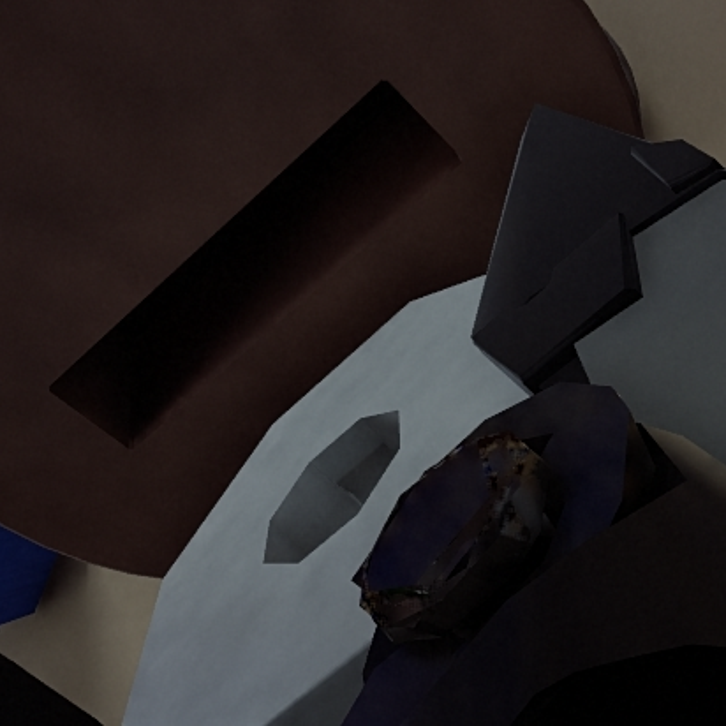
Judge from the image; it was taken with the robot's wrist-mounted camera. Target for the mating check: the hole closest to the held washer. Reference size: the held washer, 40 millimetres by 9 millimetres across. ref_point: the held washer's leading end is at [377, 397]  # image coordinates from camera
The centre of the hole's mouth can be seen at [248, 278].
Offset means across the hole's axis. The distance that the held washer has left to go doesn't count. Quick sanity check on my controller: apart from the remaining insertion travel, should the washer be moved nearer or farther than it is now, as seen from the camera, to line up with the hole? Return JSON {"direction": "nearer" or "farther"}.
{"direction": "nearer"}

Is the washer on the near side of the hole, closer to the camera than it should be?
No

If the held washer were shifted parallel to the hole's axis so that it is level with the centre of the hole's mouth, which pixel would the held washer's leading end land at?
[361, 341]

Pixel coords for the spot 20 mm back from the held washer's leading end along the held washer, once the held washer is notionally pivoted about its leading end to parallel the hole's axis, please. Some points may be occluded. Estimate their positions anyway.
[422, 558]

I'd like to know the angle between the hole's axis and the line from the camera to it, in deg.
29 degrees

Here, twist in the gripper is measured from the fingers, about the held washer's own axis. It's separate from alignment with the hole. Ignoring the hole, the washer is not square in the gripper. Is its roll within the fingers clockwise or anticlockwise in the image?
Clockwise

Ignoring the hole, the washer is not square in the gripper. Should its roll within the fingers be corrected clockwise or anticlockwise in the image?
Anticlockwise

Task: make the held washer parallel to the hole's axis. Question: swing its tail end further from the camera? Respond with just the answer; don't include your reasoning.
Yes

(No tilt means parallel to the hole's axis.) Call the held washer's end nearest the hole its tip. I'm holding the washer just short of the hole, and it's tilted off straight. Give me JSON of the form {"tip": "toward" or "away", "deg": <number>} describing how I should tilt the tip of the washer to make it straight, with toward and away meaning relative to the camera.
{"tip": "toward", "deg": 10}

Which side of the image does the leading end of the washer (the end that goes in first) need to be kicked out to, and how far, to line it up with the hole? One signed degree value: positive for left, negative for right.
8°

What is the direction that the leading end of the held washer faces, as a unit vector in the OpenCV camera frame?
[0.07, -0.38, 0.92]

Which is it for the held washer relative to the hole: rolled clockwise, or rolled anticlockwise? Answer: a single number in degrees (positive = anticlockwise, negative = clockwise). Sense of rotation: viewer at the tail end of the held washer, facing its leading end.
2

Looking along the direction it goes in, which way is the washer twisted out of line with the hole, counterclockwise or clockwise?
It's twisted 2° counterclockwise out of line.

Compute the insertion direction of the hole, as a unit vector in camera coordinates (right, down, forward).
[-0.10, -0.50, 0.86]

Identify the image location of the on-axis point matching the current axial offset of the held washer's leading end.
[255, 332]

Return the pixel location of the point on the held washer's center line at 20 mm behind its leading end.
[377, 526]
